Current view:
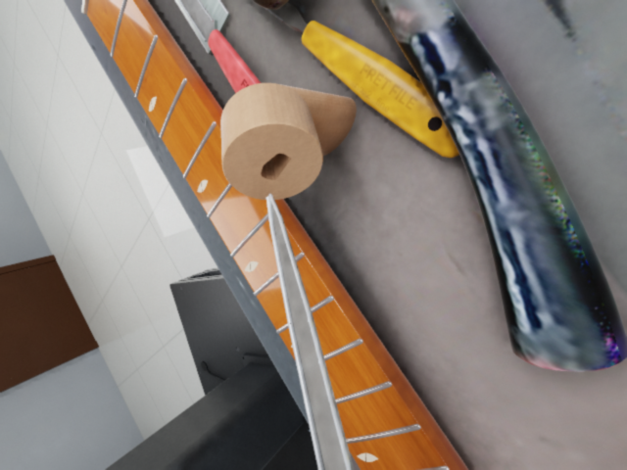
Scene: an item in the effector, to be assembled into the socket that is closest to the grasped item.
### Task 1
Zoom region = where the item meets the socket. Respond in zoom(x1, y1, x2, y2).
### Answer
zoom(170, 120, 360, 310)
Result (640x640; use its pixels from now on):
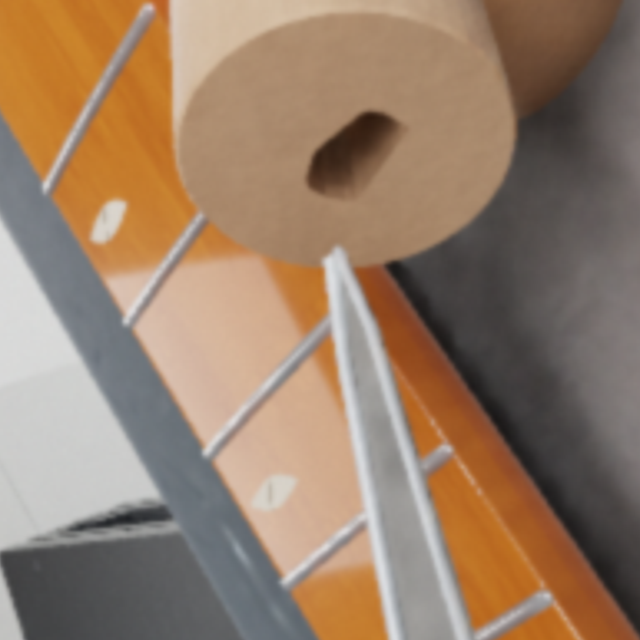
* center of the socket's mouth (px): (350, 155)

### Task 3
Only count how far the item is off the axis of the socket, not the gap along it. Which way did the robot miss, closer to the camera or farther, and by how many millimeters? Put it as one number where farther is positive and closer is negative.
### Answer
+5 mm

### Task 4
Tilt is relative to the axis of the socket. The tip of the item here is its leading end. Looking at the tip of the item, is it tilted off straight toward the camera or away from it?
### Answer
Toward

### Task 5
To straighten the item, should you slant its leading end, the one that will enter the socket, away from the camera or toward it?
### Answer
away
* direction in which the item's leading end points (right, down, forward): [-0.25, -0.82, 0.52]

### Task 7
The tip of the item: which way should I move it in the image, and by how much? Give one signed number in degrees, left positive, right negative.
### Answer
-4°

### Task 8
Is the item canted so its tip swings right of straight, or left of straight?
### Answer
Left
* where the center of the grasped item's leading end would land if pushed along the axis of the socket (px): (325, 194)
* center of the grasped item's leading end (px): (334, 254)
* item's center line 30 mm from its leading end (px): (396, 520)
